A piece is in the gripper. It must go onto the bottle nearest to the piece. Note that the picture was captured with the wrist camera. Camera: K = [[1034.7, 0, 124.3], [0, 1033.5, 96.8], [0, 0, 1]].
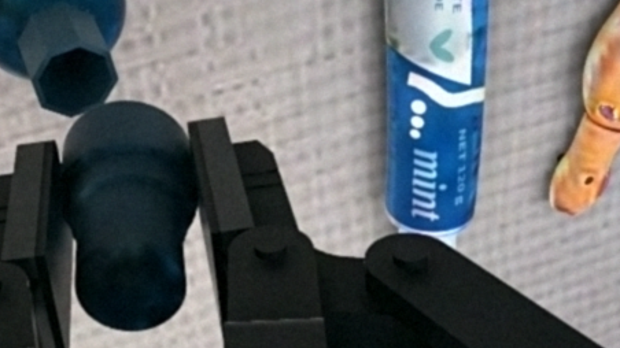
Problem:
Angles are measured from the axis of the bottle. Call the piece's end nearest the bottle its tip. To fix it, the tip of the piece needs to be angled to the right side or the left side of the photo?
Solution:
It needs to be angled to the left side.

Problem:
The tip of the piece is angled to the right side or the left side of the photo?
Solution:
It is angled to the right side.

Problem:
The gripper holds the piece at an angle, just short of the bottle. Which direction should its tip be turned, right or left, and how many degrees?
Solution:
Left, 10 degrees

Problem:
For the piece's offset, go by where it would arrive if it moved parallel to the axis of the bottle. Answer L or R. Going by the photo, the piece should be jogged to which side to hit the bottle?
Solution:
L

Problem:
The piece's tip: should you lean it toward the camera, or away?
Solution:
toward

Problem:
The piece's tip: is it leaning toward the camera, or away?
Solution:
away
